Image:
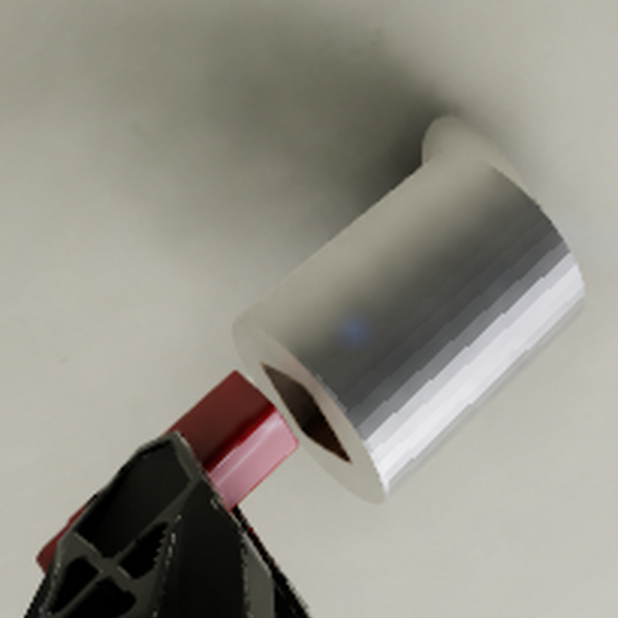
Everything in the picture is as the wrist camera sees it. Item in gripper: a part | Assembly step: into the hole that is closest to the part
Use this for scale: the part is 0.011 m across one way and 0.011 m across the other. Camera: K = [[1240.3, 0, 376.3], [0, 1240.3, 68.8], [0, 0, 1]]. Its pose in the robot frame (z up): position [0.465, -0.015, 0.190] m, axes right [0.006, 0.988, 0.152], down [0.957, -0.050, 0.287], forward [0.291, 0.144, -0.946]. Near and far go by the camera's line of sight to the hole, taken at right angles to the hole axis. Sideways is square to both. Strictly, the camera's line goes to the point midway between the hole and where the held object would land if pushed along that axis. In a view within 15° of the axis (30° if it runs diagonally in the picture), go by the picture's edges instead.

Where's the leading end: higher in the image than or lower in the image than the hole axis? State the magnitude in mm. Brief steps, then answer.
Leading end at (267,406), hole at (305,412)
Gap along the axis ≈ 4.8 mm
Pushed straight in, it lands at (293,384)
Its miss has a component of 29.3 px up in the image
Scale that way ≈ 7.13 px/mm
Offset = 29.3 / 7.13 = 4.1 mm
Answer: 4.1 mm higher

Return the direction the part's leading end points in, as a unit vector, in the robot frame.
[-0.47, 0.79, -0.40]

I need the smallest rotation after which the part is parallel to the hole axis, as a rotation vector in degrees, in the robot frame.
[-2, -3, -4]

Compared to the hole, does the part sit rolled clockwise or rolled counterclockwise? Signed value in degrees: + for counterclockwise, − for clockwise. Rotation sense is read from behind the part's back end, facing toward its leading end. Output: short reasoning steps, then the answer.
Across its leading end, its midline runs from (246,386) to (289,427)
Matched to the hole, that would run from (251,394) to (284,419)
So it's rolled about 18° clockwise
Answer: -18

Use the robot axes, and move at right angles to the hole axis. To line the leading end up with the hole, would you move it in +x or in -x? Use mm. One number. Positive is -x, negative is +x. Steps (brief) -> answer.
Move down in the image ≈ 4.1 mm, along [0.67, 0.58, 0.46]
Move away from the camera ≈ 5.0 mm, along [0.63, -0.12, -0.77]
x: 4.1 × 0.67 + 5.0 × 0.63 = 5.9 mm
Answer: -5.9

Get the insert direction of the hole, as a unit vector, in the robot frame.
[-0.39, 0.80, -0.45]

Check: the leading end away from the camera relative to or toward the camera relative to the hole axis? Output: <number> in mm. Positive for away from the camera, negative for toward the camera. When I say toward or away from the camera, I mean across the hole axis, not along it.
-5.0
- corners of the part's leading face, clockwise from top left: (231,363), (274,404), (304,449), (260,408)
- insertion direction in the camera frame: [0.72, -0.54, 0.43]
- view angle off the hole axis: 77°
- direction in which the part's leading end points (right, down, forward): [0.72, -0.60, 0.35]
